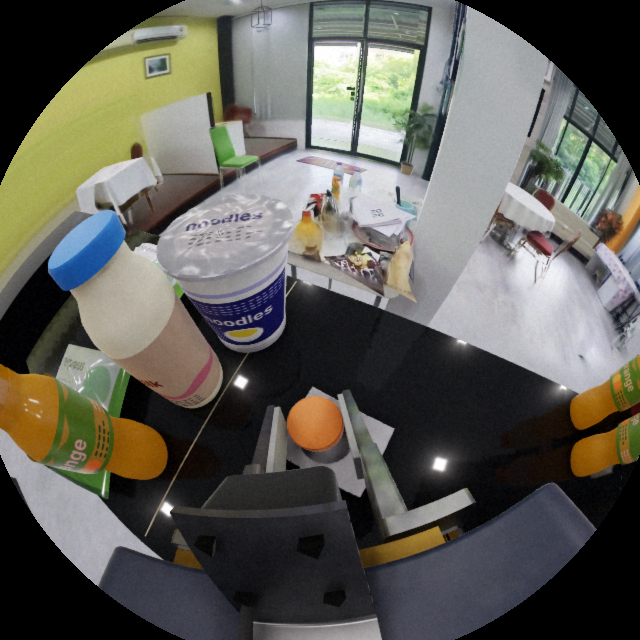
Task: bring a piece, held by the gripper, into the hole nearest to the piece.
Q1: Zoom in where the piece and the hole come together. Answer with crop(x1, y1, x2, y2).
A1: crop(250, 360, 390, 500)
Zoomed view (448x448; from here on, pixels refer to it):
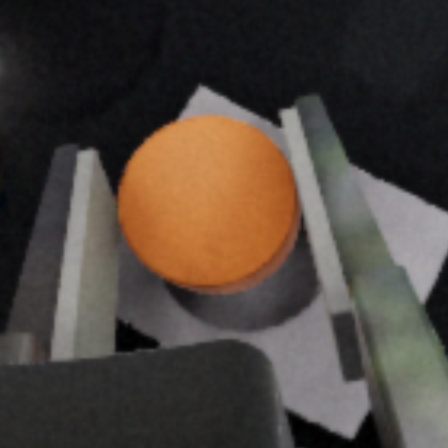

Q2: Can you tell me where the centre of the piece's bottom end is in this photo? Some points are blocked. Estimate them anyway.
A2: (217, 214)

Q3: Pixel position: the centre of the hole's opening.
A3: (245, 245)

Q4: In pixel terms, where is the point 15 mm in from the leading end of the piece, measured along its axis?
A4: (207, 201)

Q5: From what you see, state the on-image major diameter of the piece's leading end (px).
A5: 165 px

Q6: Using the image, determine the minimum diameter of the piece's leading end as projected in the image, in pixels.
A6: 156 px

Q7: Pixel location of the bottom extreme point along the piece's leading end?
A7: (217, 295)

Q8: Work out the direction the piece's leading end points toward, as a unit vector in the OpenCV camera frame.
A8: [0.11, 0.57, 0.82]

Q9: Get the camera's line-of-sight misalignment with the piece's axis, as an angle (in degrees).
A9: 11°

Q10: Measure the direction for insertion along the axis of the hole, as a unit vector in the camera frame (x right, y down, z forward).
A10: [-0.04, 0.57, 0.82]

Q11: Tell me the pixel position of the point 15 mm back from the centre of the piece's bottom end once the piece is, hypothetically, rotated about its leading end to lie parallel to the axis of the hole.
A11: (220, 201)

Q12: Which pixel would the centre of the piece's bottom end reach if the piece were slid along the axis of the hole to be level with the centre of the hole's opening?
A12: (216, 219)

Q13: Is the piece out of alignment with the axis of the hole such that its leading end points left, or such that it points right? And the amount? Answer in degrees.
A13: Right, 9°

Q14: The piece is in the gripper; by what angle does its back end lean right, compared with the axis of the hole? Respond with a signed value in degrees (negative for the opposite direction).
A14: -9

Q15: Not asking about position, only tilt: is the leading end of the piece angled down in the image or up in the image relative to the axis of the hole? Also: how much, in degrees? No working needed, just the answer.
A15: 0°

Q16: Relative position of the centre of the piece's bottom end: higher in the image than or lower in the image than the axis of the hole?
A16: Higher

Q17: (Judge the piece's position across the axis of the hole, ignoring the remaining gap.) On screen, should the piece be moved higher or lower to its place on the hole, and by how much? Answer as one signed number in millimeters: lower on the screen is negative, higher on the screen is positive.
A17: -6 mm
